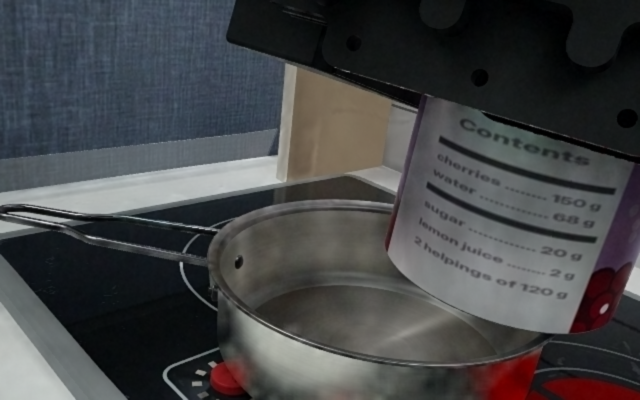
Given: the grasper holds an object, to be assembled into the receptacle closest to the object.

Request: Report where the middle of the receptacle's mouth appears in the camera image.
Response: (384, 262)

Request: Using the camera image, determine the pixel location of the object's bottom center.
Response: (496, 268)

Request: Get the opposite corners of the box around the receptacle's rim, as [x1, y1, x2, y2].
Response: [216, 202, 556, 359]

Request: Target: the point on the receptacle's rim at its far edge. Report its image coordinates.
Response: (405, 208)

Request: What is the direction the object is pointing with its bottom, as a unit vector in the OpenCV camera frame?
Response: [-0.19, 0.91, 0.37]

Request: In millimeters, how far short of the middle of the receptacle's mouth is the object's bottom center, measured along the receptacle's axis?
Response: 2.8 mm

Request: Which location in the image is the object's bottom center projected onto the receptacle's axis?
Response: (386, 253)

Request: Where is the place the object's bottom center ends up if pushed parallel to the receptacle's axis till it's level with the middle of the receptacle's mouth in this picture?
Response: (494, 277)

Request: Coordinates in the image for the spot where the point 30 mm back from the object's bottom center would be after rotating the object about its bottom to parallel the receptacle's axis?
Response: (519, 165)

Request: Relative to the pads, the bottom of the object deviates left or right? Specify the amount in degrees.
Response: 0 degrees

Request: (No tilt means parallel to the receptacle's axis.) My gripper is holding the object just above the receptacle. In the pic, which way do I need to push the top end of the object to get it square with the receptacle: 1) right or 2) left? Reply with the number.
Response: 2

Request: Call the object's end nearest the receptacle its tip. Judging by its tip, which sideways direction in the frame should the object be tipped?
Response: Right

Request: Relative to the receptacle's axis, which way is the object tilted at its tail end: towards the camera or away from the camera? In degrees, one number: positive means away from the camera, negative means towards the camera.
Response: -1
